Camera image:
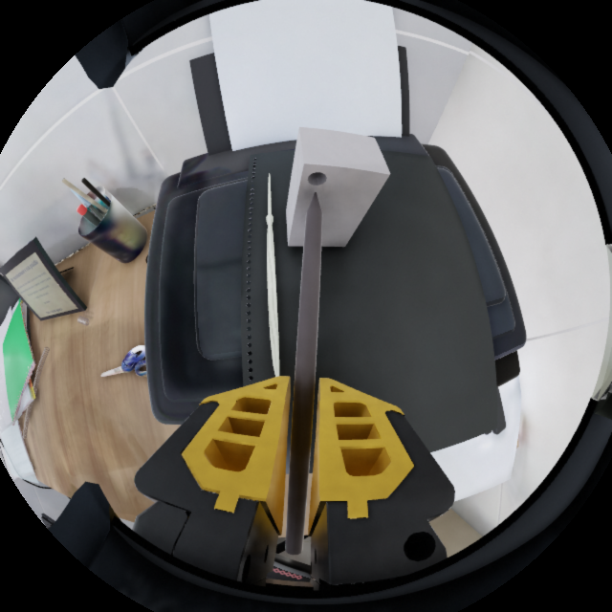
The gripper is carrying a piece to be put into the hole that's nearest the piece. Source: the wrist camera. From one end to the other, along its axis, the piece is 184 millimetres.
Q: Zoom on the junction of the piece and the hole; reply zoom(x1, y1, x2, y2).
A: zoom(260, 150, 360, 250)
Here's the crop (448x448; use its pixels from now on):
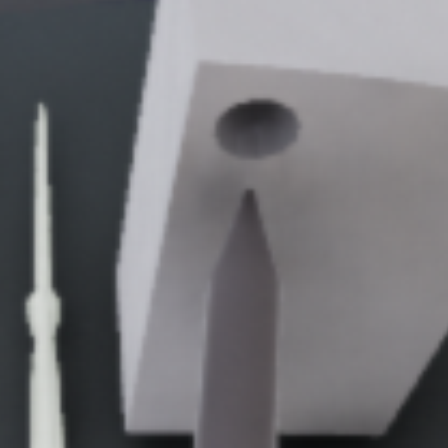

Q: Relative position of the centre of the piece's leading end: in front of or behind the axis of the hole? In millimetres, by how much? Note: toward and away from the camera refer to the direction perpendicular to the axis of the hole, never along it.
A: 8.5 mm behind

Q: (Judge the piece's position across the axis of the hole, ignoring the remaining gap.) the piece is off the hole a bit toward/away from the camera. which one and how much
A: away, 8.5 mm

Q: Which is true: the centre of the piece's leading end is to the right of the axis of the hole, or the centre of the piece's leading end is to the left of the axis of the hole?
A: Left

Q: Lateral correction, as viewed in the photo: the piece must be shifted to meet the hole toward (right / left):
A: Right

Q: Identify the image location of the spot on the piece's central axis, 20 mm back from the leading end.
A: (242, 323)

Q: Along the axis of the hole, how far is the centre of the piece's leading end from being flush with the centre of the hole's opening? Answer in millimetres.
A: 1.6 mm

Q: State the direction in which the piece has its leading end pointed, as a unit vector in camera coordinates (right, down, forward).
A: [0.06, -0.97, 0.25]

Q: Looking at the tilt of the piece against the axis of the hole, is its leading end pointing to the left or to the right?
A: Right

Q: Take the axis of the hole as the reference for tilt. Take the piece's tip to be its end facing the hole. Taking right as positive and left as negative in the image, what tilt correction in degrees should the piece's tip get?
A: -8°

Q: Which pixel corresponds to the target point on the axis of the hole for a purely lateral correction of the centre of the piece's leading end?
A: (258, 139)

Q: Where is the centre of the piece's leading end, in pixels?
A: (249, 190)

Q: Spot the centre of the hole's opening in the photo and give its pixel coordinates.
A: (257, 129)
